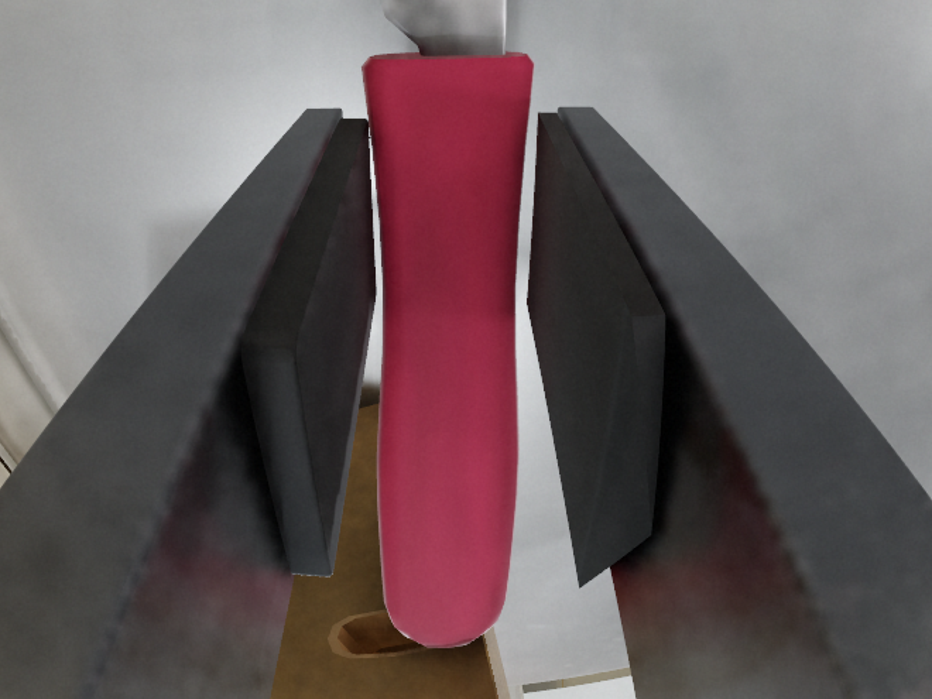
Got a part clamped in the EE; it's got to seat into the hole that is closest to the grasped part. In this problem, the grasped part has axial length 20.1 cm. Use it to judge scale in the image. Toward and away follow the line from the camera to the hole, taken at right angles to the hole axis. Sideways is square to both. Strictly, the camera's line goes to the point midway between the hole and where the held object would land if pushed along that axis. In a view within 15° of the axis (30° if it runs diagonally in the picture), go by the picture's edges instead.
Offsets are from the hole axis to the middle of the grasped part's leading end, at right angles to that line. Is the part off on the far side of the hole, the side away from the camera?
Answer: No
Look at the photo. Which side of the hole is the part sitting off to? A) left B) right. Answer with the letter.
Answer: B
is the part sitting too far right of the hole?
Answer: yes
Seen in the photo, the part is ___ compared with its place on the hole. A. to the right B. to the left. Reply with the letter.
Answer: A
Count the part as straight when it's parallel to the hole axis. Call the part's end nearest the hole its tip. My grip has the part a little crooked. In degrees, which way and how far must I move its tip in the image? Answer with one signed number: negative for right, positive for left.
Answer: -17°
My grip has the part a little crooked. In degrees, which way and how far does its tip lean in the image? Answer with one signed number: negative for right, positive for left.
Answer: 17°
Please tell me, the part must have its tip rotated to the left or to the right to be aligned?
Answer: To the right.
